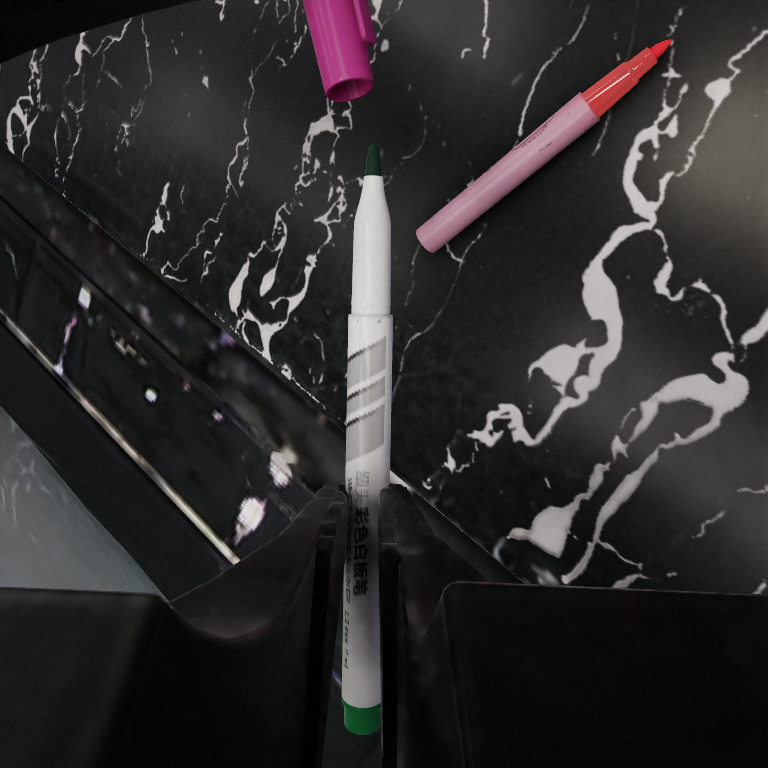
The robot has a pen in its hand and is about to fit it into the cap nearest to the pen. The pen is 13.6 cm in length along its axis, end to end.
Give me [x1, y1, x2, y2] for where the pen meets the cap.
[200, 0, 530, 330]
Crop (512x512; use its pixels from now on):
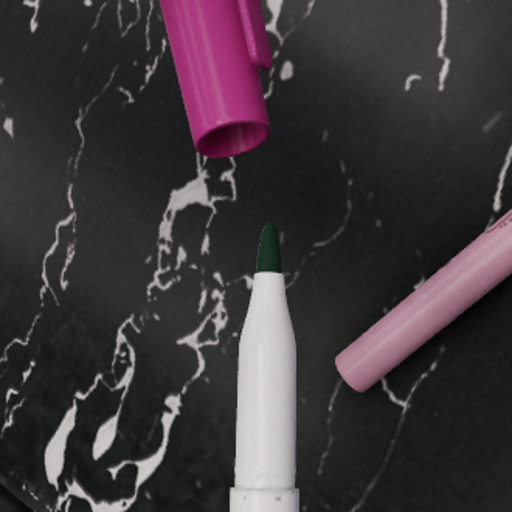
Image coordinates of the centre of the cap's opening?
(233, 139)
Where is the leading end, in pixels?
(270, 222)
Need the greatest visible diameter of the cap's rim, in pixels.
67 px
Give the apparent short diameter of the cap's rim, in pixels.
29 px
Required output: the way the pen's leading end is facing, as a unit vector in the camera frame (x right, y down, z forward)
[0.02, -0.99, -0.16]
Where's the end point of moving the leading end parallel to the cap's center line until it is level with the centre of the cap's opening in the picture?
(248, 128)
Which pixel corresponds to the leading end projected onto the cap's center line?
(254, 232)
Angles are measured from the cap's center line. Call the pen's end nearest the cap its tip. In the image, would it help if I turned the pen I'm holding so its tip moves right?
No
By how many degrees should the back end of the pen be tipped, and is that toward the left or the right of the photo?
15°, toward the right.
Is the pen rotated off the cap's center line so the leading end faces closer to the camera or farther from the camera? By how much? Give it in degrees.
Closer, 7°
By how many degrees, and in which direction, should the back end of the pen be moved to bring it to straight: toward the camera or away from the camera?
7°, toward the camera
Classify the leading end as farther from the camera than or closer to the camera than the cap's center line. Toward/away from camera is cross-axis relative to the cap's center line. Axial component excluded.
Closer
